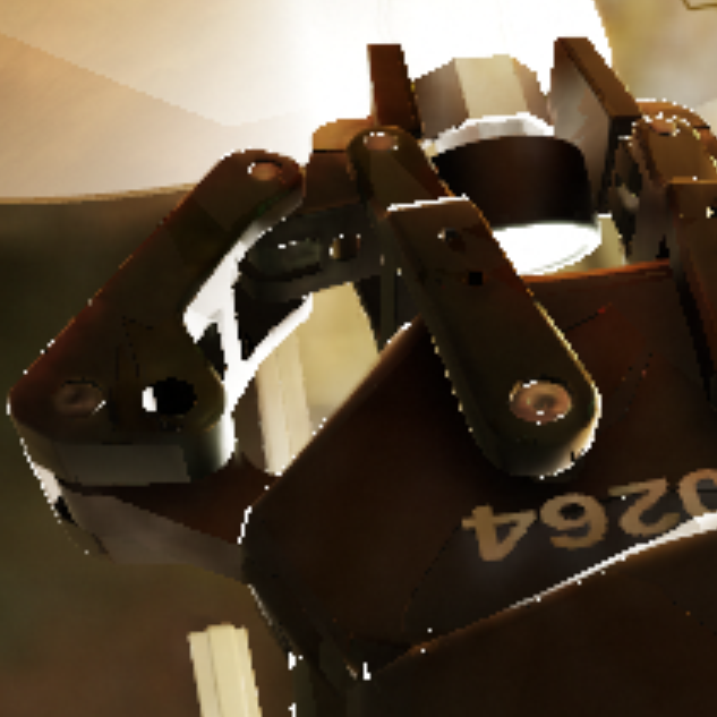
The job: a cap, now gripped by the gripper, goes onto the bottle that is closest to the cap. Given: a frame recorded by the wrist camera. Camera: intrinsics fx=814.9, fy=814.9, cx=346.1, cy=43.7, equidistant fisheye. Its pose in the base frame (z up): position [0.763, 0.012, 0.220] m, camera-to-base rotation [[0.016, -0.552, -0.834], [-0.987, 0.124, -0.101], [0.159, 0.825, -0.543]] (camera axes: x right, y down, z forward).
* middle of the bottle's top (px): [482, 150]
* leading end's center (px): [494, 173]
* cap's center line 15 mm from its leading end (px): [506, 247]
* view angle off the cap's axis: 68°
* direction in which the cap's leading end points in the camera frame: [-0.07, -0.84, 0.54]
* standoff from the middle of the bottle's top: 7.9 mm
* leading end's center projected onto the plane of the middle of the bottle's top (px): [484, 137]

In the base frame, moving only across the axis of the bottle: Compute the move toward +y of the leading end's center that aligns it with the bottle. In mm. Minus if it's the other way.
-0.6

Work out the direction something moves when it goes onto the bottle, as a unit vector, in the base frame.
[0.00, 0.00, -1.00]

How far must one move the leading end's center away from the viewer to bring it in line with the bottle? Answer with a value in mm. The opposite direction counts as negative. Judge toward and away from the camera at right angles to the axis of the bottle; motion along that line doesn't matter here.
6.0

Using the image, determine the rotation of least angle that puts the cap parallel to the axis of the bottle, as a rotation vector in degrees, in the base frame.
[5, 1, 0]

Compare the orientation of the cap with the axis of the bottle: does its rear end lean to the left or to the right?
left

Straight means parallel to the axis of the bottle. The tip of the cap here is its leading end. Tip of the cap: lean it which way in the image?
Left

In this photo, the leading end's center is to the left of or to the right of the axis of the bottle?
right

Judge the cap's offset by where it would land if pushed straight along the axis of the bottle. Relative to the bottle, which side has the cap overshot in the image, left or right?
Right

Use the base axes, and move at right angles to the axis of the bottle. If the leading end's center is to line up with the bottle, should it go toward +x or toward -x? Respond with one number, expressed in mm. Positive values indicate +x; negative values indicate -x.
-6.1
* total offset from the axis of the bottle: 6.1 mm
